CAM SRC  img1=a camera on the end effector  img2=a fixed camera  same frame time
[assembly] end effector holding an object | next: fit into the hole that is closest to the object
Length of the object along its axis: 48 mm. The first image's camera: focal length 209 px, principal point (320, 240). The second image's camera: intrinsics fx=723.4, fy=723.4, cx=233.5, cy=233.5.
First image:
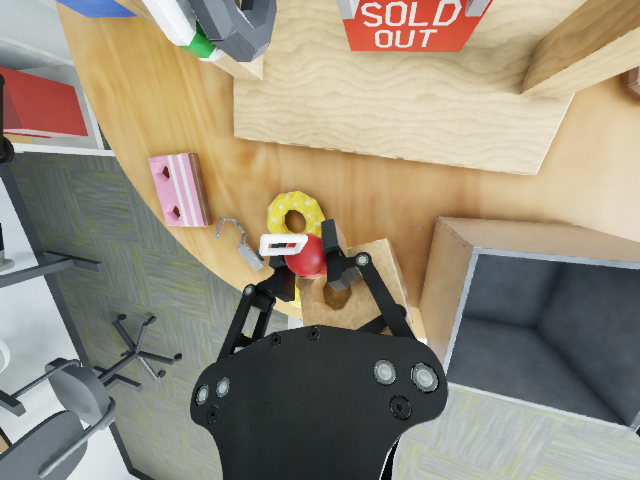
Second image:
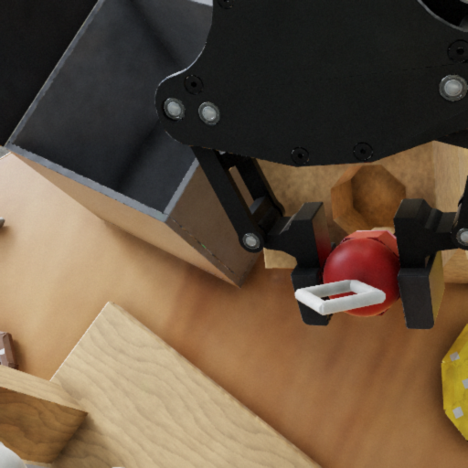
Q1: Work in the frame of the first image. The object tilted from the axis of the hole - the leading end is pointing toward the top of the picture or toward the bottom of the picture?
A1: up

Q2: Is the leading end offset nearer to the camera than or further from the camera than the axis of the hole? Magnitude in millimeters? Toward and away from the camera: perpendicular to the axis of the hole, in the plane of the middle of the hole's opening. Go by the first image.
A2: further, 12.8 mm

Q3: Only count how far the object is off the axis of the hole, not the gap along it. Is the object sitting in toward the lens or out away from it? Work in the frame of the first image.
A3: out
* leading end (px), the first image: (316, 258)
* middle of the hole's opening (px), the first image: (330, 289)
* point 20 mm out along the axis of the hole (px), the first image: (317, 285)
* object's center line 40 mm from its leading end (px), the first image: (275, 243)
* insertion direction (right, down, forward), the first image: [0.36, 0.30, 0.88]
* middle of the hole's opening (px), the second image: (368, 203)
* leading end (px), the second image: (375, 267)
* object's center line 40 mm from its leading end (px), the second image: (332, 300)
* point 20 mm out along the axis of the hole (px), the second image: (346, 217)
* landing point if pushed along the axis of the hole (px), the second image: (382, 260)
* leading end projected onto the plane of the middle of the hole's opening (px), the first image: (320, 261)

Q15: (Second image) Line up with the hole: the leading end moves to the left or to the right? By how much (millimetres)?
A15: left, 5.2 mm

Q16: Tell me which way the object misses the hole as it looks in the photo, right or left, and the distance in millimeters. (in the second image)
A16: Right, 5.2 millimeters
